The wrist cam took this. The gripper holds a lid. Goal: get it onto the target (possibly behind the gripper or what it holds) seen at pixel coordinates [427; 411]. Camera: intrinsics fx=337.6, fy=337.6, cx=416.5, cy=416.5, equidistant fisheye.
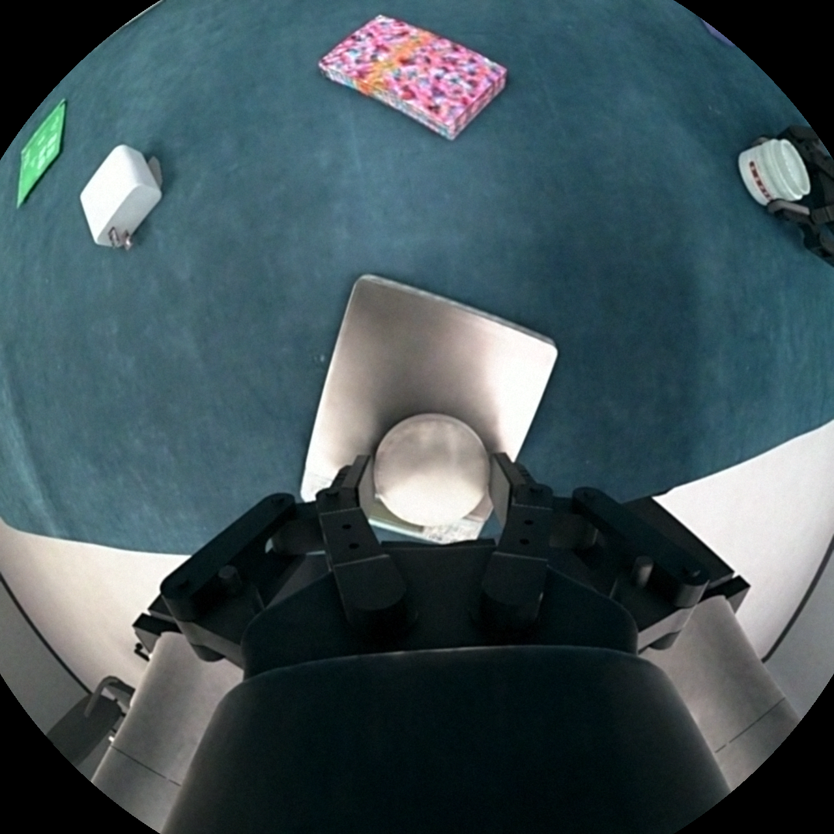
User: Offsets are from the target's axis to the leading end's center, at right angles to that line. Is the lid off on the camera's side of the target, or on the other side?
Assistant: the other side
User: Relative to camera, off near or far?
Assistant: Far
